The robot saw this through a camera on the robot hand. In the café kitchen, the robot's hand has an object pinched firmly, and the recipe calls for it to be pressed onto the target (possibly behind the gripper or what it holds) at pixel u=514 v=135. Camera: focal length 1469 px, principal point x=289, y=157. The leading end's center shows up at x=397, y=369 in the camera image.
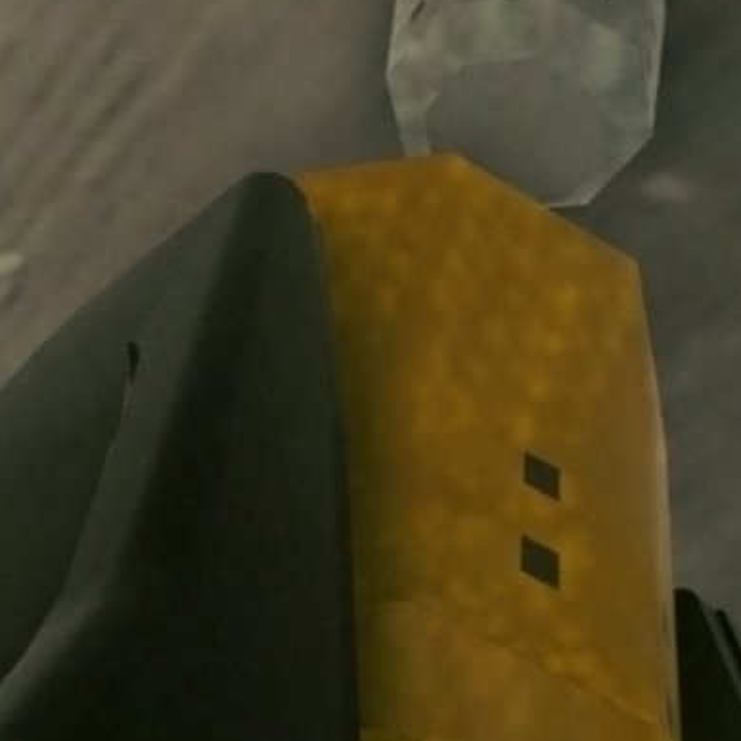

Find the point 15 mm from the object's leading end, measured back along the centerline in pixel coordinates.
x=372, y=603

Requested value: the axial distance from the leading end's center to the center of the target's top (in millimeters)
20.0 mm

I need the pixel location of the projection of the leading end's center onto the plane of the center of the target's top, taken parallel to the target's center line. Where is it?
x=440, y=147

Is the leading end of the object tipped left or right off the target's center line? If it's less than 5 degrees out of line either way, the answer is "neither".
neither

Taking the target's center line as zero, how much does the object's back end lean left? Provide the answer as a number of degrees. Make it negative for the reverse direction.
-3.3

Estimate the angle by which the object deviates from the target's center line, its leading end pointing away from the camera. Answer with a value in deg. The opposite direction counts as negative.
2.8

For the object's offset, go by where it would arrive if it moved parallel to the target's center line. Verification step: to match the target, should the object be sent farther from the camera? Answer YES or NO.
NO

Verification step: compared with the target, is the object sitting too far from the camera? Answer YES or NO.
YES
